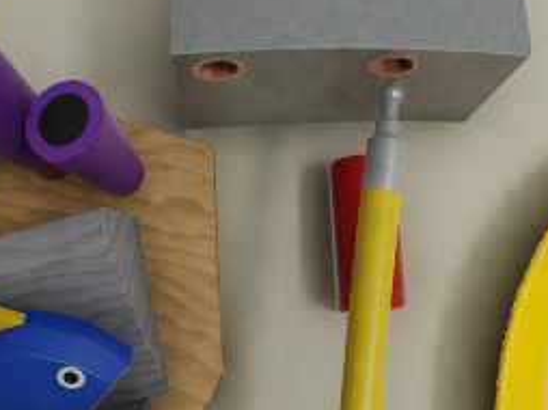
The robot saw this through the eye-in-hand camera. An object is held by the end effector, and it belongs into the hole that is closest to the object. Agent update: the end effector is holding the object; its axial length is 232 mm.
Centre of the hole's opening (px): [393, 65]
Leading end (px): [393, 78]
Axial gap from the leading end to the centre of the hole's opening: 3.5 mm
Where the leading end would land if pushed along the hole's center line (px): [392, 65]
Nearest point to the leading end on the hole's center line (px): [394, 78]
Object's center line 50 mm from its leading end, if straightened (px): [409, 279]
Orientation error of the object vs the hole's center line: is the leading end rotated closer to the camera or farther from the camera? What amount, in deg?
Farther, 4°
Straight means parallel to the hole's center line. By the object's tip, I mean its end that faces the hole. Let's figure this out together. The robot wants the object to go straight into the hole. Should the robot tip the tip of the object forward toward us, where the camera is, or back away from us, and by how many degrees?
Forward toward us, 4 degrees.
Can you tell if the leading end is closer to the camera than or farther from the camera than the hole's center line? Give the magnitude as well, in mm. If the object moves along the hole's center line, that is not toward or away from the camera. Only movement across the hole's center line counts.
Closer, 0.3 mm
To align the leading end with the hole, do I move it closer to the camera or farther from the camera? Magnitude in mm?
Farther, 0.3 mm
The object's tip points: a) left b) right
b
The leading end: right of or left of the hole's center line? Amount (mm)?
Left, 0.1 mm
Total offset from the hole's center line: 0.3 mm
